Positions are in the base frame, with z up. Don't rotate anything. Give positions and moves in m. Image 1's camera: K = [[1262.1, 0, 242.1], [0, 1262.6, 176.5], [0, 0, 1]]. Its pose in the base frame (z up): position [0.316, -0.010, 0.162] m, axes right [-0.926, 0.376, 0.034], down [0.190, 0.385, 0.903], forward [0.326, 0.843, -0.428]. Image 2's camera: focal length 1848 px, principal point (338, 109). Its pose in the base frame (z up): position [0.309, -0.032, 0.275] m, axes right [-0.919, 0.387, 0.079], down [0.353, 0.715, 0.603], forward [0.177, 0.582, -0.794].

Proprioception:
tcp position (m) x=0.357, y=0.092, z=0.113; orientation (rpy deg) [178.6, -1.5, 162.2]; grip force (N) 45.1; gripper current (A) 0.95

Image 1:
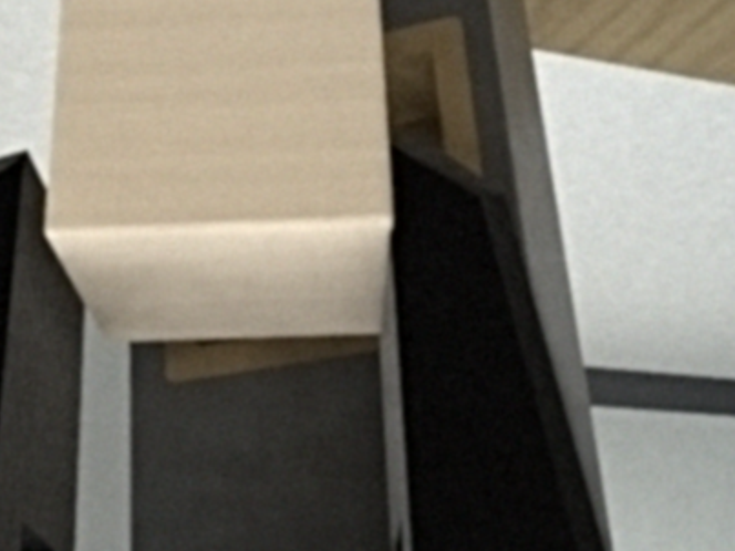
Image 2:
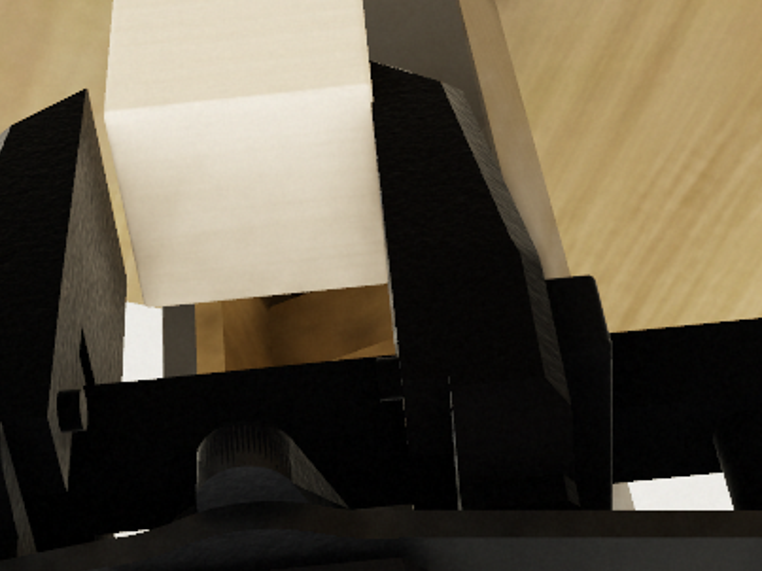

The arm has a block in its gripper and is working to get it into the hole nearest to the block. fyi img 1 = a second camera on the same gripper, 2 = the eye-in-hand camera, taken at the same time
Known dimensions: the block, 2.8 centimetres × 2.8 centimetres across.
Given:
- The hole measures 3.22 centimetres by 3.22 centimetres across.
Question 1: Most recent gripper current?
0.95 A
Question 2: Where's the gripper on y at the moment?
0.092
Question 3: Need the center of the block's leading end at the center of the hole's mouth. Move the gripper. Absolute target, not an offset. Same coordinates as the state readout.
x=0.355, y=0.110, z=0.104
